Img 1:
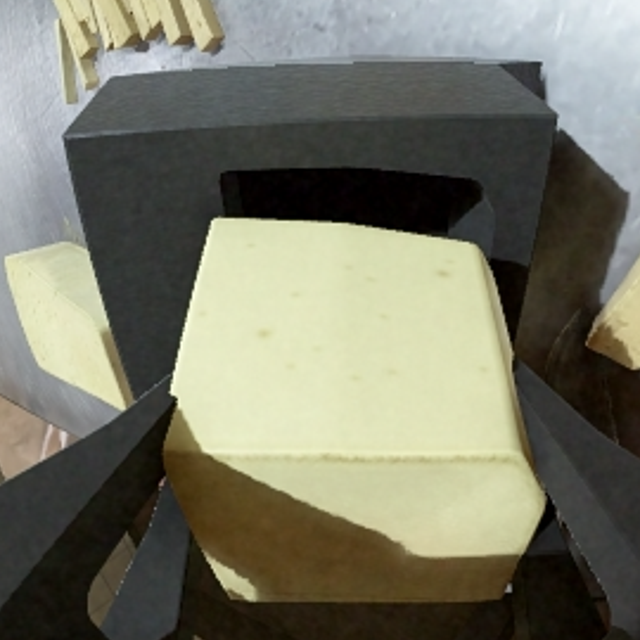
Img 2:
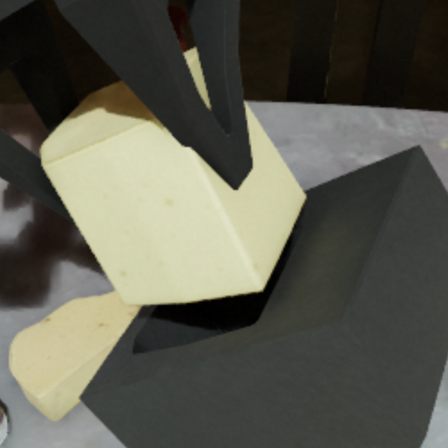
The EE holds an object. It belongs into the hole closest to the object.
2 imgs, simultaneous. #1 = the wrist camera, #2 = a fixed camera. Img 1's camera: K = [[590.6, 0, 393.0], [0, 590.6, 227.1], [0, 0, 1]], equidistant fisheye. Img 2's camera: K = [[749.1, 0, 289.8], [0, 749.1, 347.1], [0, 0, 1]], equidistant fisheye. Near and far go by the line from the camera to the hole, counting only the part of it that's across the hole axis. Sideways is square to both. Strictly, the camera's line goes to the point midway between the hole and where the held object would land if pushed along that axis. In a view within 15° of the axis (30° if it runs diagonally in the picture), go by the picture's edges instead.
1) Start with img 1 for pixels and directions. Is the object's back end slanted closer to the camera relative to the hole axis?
Yes
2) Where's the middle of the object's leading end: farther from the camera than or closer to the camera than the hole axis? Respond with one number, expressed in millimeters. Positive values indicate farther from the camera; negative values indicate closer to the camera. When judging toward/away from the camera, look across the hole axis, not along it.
6.9
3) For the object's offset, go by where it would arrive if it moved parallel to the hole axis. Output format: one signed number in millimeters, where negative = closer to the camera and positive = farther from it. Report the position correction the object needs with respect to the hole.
-6.9
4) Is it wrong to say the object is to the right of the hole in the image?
Yes
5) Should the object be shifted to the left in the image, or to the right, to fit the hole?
It should be shifted to the right.
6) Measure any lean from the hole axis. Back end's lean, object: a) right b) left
b
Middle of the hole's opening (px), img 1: x=364, y=261
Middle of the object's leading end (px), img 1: x=357, y=312
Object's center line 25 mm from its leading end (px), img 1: x=353, y=390
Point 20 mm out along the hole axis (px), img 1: x=378, y=314
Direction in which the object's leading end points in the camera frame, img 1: [-0.02, -0.50, 0.87]
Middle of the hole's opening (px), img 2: x=210, y=295
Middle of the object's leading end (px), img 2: x=209, y=257
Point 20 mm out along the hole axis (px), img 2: x=174, y=249
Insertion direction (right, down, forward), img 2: [0.54, 0.71, 0.45]
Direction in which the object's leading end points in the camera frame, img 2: [0.42, 0.72, 0.55]
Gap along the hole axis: 9.5 mm
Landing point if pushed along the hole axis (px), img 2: x=226, y=279
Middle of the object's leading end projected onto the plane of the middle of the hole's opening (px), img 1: x=351, y=288
